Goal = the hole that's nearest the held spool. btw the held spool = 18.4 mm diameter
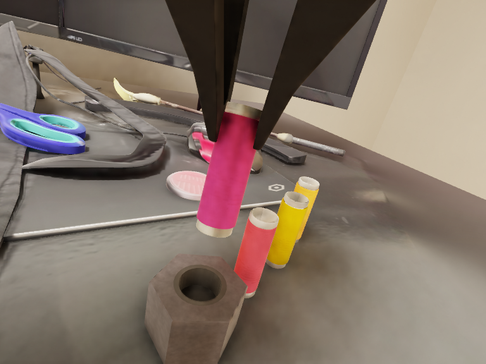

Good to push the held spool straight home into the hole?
No. Swing the held spool's back end 2 degrees to the left and 13 degrees toward the viewer, pivoting on its lower end. Move the held spool 4 mm toward the viewer. Then push it straight in.
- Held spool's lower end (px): (213, 229)
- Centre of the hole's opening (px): (200, 283)
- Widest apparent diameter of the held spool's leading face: 36 px
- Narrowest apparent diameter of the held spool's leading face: 14 px
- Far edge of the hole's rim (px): (203, 268)
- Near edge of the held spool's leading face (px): (212, 237)
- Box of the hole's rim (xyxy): [178, 267, 221, 301]
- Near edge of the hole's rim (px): (196, 300)
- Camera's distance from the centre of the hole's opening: 14.5 cm
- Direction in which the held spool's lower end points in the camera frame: [-0.26, 0.95, 0.19]
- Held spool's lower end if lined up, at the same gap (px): (211, 234)
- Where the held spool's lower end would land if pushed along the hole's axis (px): (203, 277)
